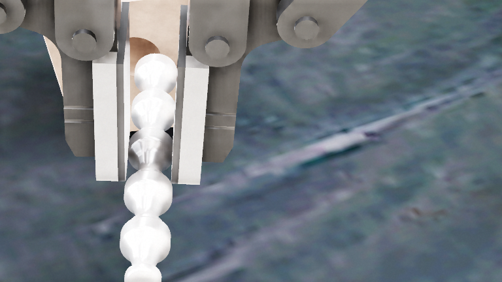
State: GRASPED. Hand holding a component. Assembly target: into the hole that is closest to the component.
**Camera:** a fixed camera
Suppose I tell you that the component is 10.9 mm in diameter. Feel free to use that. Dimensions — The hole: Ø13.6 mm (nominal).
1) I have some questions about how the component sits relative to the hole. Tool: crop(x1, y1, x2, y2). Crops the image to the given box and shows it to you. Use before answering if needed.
crop(60, 0, 290, 230)
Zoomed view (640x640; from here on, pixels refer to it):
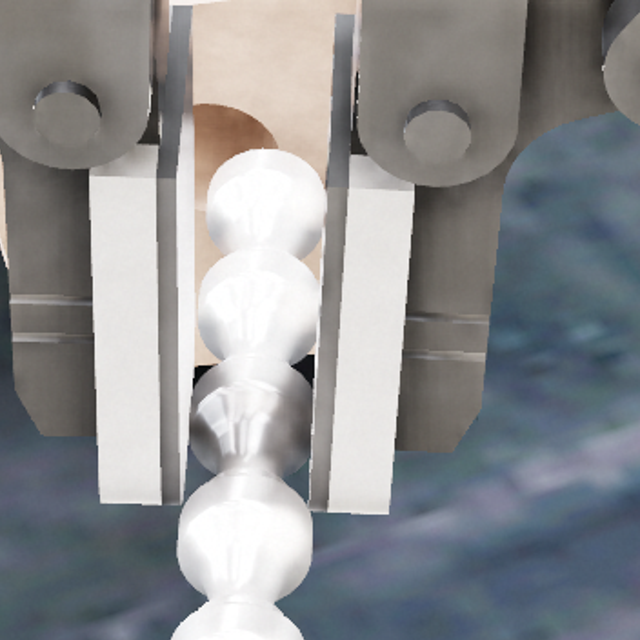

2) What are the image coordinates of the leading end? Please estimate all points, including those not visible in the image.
[267, 196]

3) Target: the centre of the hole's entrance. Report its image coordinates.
[210, 158]

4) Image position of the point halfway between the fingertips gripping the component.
[251, 373]

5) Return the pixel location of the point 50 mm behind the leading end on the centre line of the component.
[245, 534]

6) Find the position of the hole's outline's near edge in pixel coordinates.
[215, 103]

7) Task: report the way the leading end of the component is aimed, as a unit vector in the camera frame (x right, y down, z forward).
[-0.02, -0.60, 0.80]

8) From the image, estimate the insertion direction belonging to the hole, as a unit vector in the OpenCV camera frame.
[0.00, -0.69, 0.72]

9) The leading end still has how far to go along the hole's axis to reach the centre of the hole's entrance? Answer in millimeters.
12.8 mm

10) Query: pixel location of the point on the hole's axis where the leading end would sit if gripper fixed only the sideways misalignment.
[201, 245]

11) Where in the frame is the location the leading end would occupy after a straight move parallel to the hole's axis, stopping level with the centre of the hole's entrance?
[274, 109]

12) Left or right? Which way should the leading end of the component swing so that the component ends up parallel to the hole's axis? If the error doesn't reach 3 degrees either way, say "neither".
neither

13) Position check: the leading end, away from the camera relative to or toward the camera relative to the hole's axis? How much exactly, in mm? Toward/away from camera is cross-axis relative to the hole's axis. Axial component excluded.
toward, 6.9 mm

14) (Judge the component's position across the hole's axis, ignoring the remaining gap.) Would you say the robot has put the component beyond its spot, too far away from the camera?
No

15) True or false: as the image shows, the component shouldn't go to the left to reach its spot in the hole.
False

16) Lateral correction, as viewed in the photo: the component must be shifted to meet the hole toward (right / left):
Left

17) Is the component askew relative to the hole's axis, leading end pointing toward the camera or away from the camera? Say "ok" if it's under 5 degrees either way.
away

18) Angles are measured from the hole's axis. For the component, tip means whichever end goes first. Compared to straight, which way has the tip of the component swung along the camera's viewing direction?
Away from the camera
